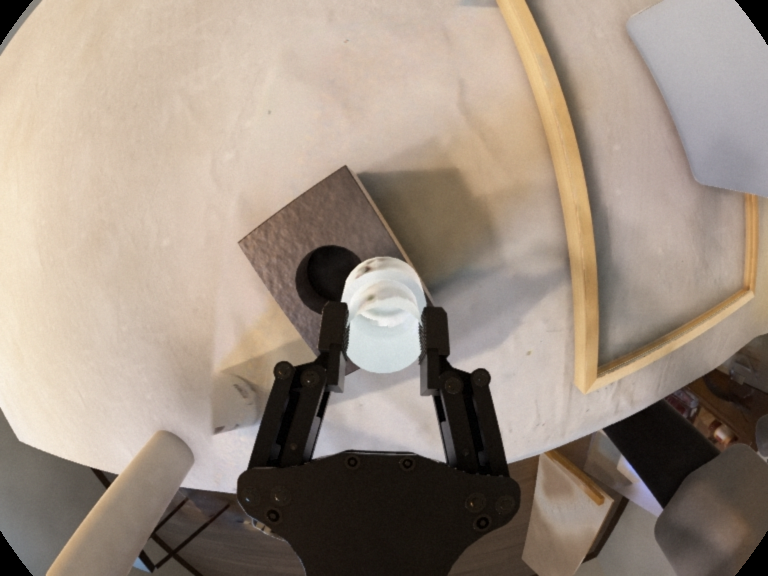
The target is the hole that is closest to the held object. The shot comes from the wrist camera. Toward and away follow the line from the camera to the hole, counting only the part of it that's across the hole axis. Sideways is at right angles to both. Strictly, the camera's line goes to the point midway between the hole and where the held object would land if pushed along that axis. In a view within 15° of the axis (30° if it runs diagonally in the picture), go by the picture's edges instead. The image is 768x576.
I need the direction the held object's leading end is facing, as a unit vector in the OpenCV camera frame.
[0.00, -0.41, 0.91]

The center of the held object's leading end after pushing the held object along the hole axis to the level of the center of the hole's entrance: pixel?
(383, 285)

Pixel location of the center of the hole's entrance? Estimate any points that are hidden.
(330, 281)

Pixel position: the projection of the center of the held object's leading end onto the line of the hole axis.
(327, 286)

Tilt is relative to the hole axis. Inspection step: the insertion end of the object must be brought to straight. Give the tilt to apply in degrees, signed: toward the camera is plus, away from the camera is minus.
-8°

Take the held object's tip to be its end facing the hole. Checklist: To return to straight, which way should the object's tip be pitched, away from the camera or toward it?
The tip should be pitched 8° away from the camera.

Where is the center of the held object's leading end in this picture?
(382, 291)

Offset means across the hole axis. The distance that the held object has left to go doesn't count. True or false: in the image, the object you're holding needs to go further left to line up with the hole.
True

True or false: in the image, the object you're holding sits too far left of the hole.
False

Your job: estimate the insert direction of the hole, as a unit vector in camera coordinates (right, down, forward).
[0.01, -0.27, 0.96]

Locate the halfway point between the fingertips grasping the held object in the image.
(385, 308)

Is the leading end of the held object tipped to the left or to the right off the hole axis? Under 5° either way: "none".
none

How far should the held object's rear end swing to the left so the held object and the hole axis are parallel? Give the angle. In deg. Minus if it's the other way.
4

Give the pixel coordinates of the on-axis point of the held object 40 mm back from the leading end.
(382, 335)

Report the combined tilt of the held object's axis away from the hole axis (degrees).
8°
